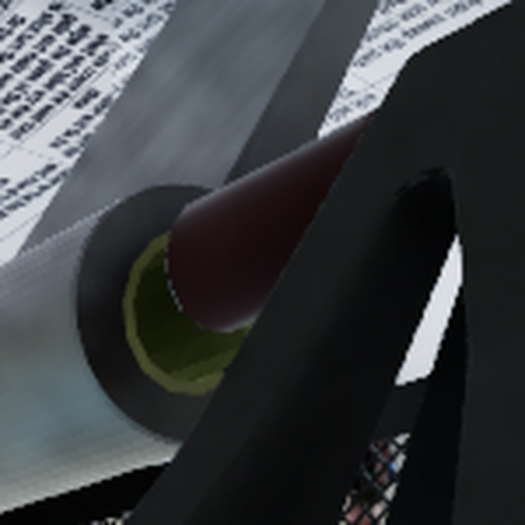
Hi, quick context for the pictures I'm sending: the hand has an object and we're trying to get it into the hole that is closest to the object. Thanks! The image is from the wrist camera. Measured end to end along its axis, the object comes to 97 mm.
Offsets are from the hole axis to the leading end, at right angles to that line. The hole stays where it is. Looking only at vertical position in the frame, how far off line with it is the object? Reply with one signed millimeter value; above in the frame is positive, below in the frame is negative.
+2.6 mm

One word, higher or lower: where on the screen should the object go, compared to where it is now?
lower

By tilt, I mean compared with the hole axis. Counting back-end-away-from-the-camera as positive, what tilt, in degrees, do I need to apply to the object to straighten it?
-9 degrees
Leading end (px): [205, 269]
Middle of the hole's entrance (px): [191, 309]
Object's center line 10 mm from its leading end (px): [281, 233]
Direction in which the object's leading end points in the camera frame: [-0.70, 0.44, 0.56]
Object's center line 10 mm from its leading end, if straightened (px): [267, 241]
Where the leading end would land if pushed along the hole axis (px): [182, 280]
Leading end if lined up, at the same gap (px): [214, 299]
